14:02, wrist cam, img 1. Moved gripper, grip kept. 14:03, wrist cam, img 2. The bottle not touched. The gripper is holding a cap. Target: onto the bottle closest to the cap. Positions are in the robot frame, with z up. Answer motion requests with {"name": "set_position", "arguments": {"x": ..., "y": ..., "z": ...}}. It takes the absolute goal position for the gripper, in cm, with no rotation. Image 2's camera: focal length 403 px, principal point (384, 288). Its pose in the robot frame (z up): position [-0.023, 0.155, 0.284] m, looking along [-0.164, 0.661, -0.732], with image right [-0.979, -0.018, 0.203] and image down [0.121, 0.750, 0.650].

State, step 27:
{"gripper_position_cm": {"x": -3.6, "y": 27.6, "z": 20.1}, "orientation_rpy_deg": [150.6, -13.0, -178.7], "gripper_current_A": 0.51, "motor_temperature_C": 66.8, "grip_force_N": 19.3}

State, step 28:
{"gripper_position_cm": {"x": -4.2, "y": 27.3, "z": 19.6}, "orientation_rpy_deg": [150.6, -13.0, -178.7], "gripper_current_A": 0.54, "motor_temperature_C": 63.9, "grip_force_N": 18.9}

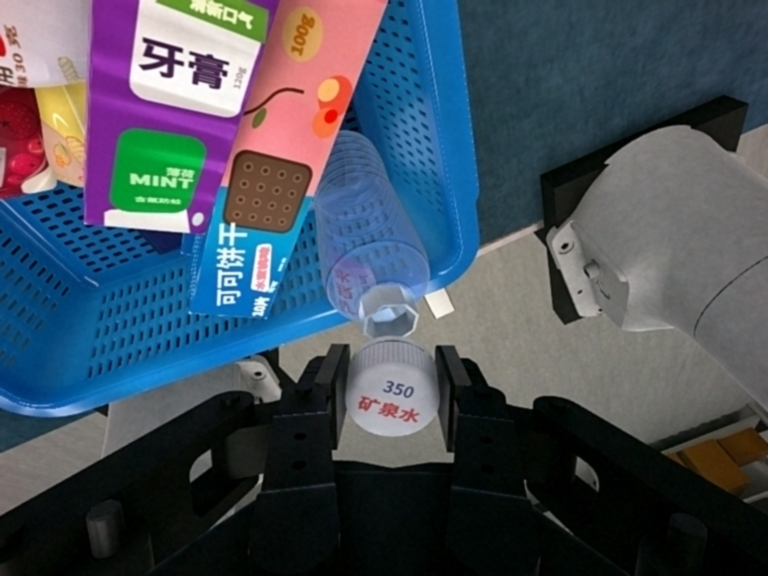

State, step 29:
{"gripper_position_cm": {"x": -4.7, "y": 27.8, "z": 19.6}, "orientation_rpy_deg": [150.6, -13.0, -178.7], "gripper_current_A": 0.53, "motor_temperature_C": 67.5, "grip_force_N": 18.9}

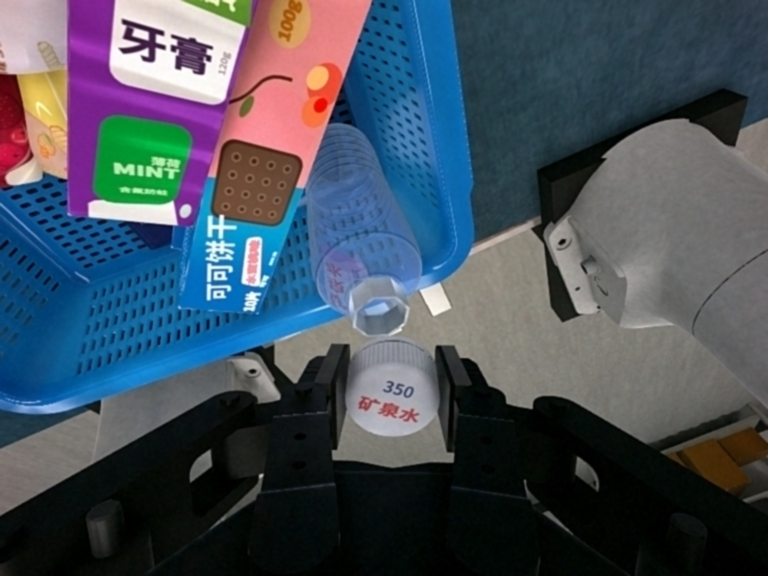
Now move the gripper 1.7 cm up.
{"name": "set_position", "arguments": {"x": -4.7, "y": 27.8, "z": 21.3}}

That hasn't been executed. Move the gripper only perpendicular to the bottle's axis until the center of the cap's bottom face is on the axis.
{"name": "set_position", "arguments": {"x": -5.0, "y": 28.6, "z": 19.6}}
